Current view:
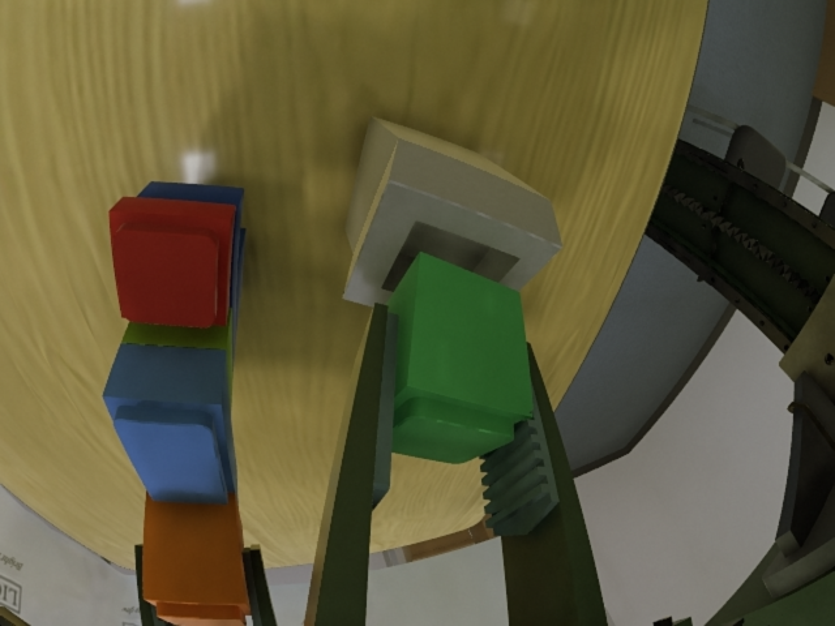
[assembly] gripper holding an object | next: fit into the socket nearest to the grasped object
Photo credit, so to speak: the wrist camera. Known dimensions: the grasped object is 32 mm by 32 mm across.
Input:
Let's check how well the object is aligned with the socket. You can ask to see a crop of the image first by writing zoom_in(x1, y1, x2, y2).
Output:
zoom_in(270, 170, 650, 550)
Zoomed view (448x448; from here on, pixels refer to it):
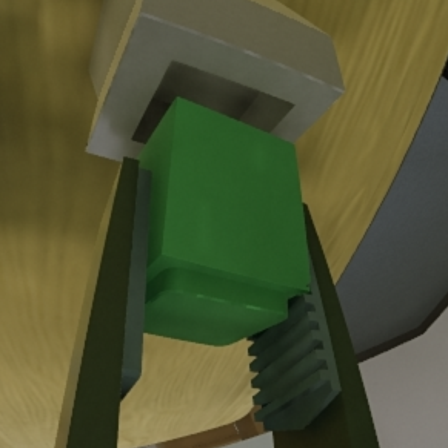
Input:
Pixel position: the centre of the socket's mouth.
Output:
[208, 122]
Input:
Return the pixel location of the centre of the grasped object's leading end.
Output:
[207, 159]
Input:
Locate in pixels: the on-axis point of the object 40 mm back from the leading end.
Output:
[201, 309]
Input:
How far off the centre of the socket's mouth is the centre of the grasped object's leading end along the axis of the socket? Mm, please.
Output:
12.2 mm
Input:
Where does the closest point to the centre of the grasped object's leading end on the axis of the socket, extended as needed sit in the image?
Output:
[206, 159]
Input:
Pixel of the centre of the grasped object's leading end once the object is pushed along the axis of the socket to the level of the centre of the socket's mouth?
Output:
[208, 122]
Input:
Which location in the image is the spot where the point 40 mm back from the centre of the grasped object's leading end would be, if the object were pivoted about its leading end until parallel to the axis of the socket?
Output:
[198, 313]
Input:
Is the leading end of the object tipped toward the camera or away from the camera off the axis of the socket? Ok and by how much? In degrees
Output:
Away, 4.5°
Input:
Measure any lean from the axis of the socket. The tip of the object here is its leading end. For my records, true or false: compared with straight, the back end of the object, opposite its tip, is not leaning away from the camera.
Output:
True
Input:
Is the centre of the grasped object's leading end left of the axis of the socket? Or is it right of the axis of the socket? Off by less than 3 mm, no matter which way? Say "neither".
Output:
neither
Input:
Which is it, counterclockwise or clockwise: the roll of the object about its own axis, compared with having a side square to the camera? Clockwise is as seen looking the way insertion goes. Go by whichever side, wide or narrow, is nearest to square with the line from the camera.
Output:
Clockwise
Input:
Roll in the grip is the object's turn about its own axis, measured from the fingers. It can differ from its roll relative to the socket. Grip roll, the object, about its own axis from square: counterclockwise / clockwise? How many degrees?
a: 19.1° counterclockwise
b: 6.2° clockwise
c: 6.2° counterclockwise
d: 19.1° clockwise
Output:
b
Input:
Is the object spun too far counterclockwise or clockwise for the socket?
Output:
Clockwise
